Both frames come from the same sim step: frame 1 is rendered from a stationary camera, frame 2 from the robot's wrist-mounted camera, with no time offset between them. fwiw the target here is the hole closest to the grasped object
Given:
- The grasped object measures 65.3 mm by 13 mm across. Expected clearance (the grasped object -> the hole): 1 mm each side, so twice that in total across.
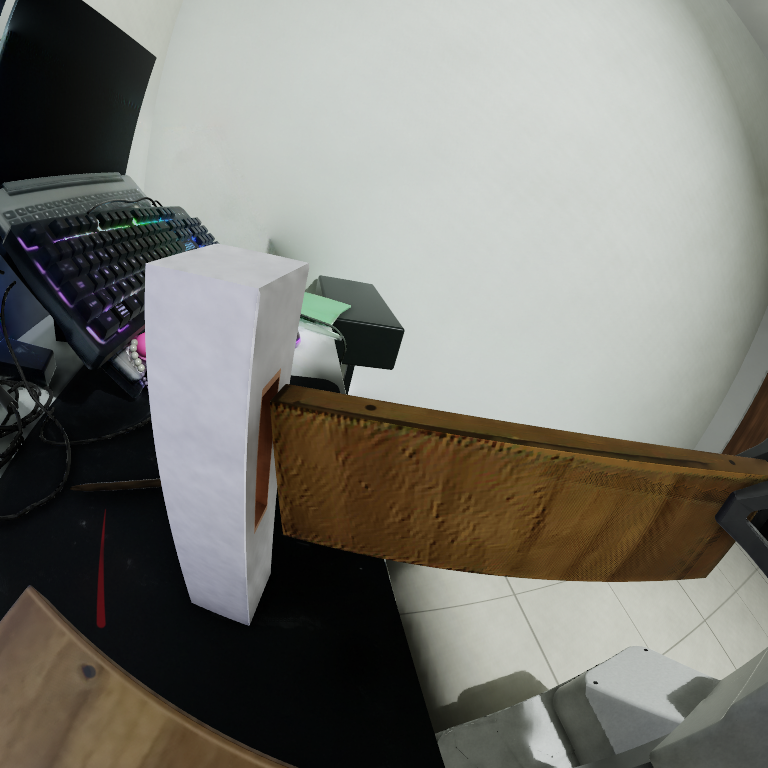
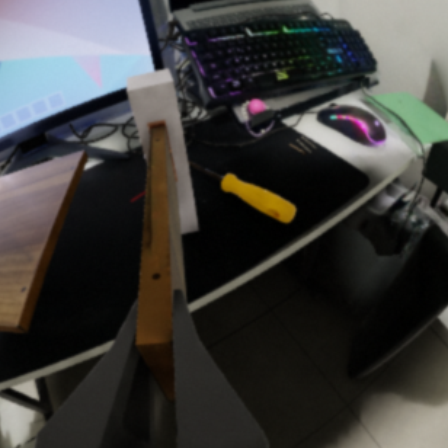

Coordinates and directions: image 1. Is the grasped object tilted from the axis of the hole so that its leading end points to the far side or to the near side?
far side
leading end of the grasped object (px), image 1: (282, 467)
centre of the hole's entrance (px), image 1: (264, 461)
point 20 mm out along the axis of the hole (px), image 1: (314, 477)
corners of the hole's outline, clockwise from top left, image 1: (279, 376), (267, 505), (254, 529), (262, 396)
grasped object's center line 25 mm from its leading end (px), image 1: (346, 482)
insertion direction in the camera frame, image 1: [-0.96, -0.28, -0.01]
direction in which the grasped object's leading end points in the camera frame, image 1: [-0.98, -0.16, 0.12]
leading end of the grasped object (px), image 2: (164, 158)
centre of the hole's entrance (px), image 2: (163, 154)
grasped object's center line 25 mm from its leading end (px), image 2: (164, 171)
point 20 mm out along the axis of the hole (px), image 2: (165, 166)
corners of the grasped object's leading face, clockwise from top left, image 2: (150, 128), (164, 125), (177, 186), (164, 189)
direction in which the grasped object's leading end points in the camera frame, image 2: [0.01, -0.54, 0.84]
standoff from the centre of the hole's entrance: 7.5 mm
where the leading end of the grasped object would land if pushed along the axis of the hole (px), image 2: (163, 154)
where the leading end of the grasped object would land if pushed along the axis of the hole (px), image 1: (264, 461)
